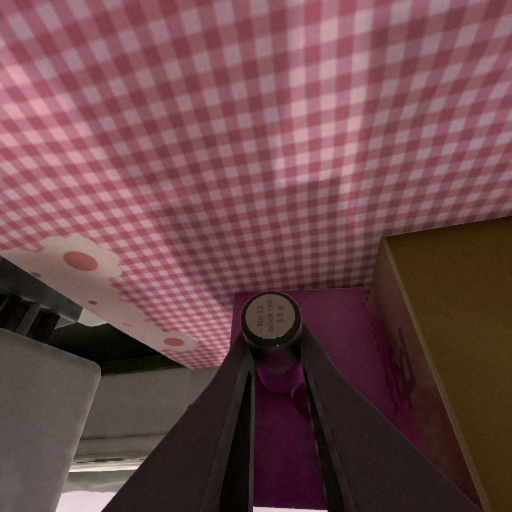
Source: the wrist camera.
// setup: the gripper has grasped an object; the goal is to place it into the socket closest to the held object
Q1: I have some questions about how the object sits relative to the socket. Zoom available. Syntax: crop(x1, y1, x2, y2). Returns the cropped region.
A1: crop(140, 280, 370, 510)
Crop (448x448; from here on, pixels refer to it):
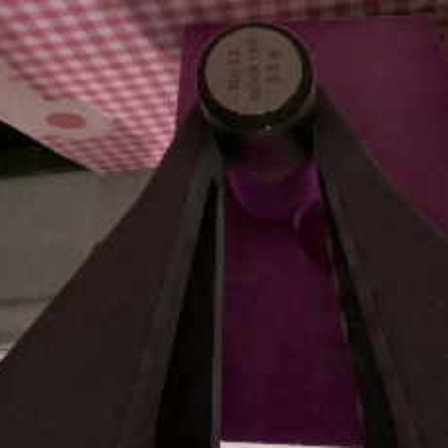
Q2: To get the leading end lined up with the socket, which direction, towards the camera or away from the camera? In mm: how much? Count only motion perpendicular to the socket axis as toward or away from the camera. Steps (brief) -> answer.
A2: Leading end at (273, 173), socket at (349, 218)
Gap along the axis ≈ 1.9 mm
Pushed straight in, it lands at (273, 176)
Its miss has a component of 34.2 px away from the camera
Scale that way ≈ 4.32 px/mm
Offset = 34.2 / 4.32 = 7.9 mm
=> 7.9 mm towards
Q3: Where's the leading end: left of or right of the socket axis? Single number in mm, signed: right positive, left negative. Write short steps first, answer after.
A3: Leading end at (273, 173), socket at (349, 218)
Gap along the axis ≈ 1.9 mm
Pushed straight in, it lands at (273, 176)
Its miss has a component of 77.0 px left
Scale that way ≈ 4.14 px/mm
Offset = 77.0 / 4.14 = 18.6 mm
=> -18.6
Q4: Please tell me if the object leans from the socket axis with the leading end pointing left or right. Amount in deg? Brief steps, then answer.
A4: Leading end at (273, 173)
50 mm back along its center line: (254, 77)
If it were straight, that would be at (260, 84)
The difference has a component of 5.7 px left
At about 5.57 px/mm, that's 5.7 / 5.57 = 1.0 mm
Its rear end leans asin(1.0 / 50) = 1° that way, so its leading end points right
=> 1° right
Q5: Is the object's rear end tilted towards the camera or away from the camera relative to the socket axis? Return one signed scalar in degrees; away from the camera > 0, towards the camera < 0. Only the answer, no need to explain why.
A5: +1
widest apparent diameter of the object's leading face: 87 px
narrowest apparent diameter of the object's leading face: 84 px
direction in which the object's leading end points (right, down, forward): [0.13, 0.66, 0.74]
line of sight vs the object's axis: 19°
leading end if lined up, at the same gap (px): (349, 216)
